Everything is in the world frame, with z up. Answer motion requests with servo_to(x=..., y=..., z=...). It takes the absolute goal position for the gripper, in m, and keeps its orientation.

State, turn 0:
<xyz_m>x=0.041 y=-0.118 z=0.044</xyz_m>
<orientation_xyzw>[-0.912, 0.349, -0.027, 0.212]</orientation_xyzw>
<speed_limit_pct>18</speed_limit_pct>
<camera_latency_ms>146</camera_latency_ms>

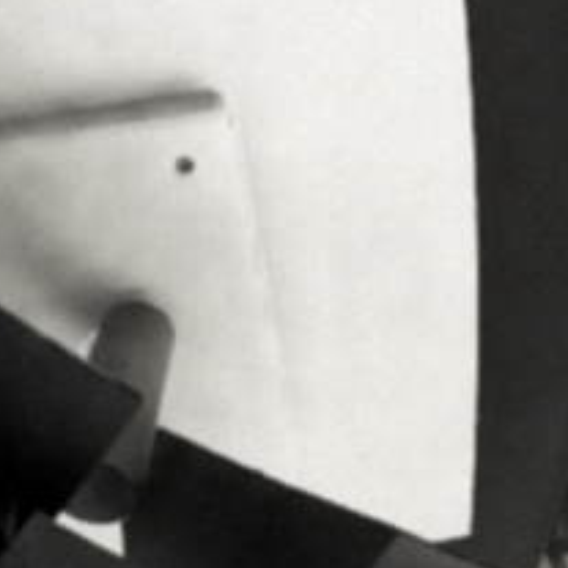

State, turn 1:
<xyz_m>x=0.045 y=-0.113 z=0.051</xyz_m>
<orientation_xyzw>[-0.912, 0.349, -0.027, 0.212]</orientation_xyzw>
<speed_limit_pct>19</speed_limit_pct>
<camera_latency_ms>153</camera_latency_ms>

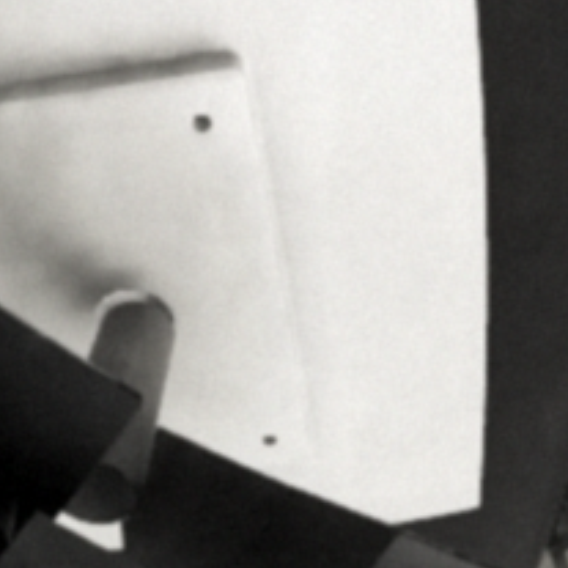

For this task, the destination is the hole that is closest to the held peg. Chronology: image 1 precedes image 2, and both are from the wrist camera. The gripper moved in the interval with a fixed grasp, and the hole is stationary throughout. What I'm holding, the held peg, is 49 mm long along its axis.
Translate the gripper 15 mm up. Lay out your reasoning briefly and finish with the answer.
Now at x=0.045 y=-0.113 z=0.051
Move by x=0.000 y=0.000 z=0.015
x: 0.045 + 0.000 = 0.045
y: -0.113 + 0.000 = -0.113
z: 0.051 + 0.015 = 0.066
Answer: servo_to(x=0.045, y=-0.113, z=0.066)
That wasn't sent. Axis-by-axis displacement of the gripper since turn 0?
x=0.004 y=0.005 z=0.007
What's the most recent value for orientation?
[-0.912, 0.349, -0.027, 0.212]
